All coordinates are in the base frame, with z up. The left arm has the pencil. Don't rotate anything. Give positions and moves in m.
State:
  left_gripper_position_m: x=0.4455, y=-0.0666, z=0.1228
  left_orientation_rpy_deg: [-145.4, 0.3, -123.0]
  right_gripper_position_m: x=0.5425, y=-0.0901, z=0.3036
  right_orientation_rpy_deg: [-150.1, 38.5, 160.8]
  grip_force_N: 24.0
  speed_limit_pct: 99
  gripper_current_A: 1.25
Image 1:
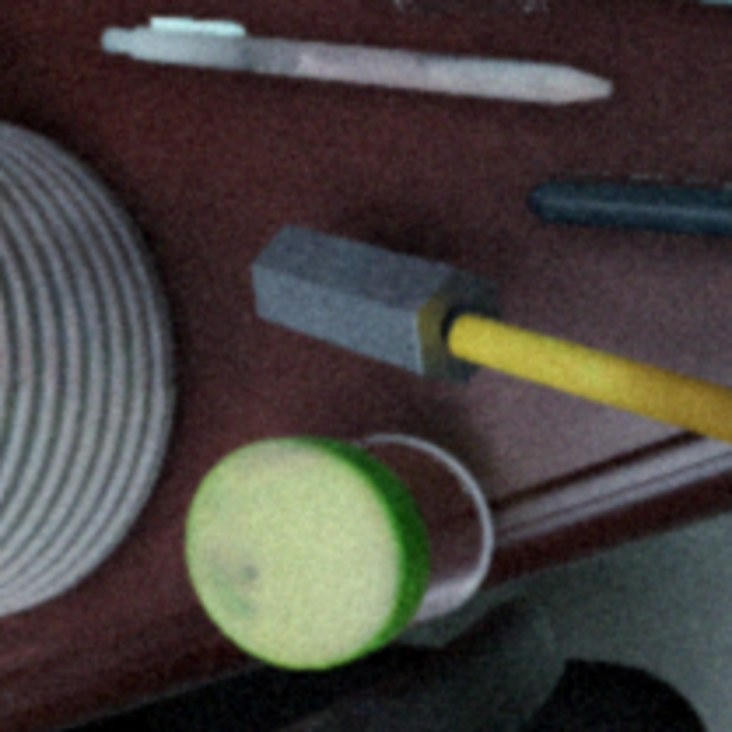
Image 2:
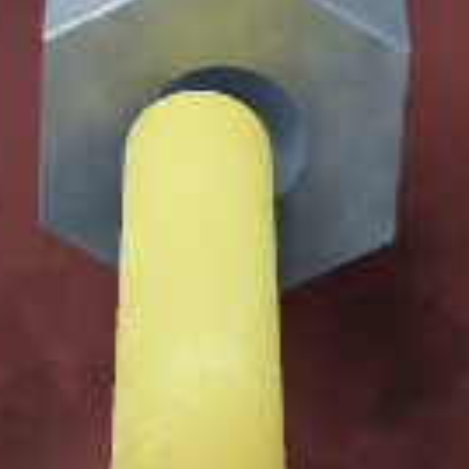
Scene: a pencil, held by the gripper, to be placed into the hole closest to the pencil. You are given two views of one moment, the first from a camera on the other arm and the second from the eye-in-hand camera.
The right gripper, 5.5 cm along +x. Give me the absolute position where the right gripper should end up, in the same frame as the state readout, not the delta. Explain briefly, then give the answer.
Now at x=0.5425, y=-0.0901, z=0.3036
Move by x=0.0550, y=0.0000, z=0.0000
x: 0.5425 + 0.0550 = 0.5975
y: -0.0901 + 0.0000 = -0.0901
z: 0.3036 + 0.0000 = 0.3036
So: x=0.5975, y=-0.0901, z=0.3036
